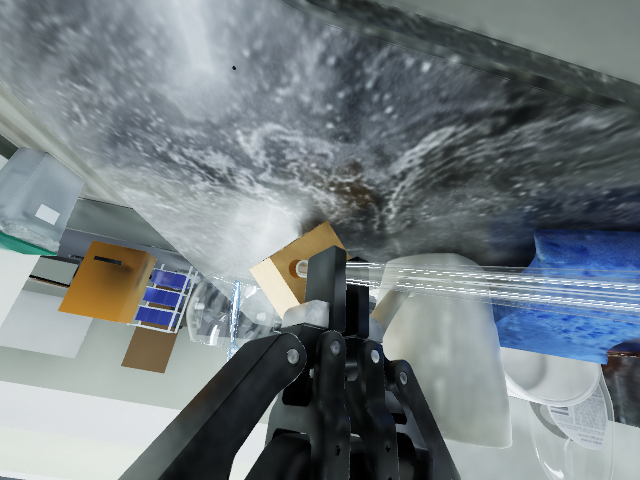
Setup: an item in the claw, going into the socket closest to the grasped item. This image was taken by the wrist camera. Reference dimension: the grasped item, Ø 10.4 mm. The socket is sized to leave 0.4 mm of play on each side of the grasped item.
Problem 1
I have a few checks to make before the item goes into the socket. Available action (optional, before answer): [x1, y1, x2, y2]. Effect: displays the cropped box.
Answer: [250, 230, 350, 330]
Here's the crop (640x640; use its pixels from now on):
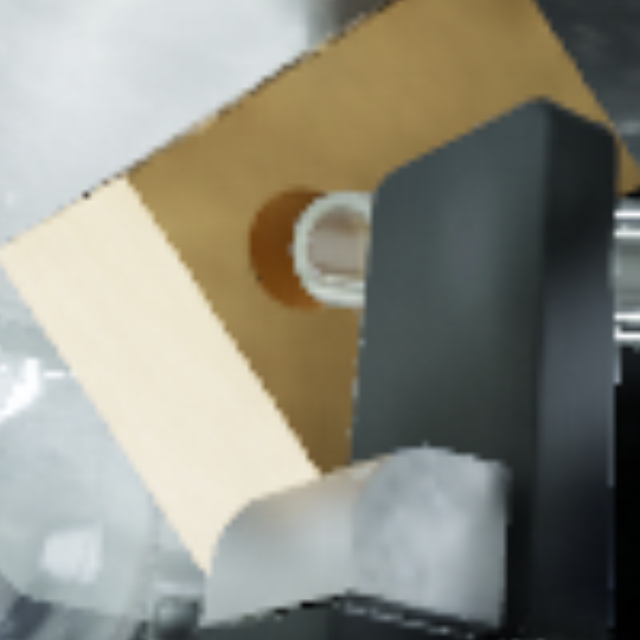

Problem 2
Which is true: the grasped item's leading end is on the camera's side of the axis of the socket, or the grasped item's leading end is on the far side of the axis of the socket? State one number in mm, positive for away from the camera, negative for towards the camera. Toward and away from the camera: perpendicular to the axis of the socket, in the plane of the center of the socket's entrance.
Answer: 2

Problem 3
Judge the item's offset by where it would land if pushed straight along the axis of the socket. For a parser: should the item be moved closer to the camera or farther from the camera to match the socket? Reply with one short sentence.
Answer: It should be moved closer to the camera.
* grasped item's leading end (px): [340, 248]
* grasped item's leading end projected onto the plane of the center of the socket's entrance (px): [331, 251]
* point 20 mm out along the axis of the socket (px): [403, 212]

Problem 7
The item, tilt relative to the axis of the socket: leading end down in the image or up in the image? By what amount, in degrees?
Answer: Hard to tell from this view: probably between 27° up and 4° down. A closer look or another angle would help.
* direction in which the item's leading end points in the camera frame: [-0.56, 0.04, 0.82]
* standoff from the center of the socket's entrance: 2 mm
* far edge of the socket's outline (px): [357, 230]

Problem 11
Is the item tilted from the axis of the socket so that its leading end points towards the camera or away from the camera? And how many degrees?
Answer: Can't tell exactly from this view: probably between 10° towards and 21° away. A closer look or another angle would help.
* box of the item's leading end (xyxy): [290, 190, 388, 305]
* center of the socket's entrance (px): [305, 248]
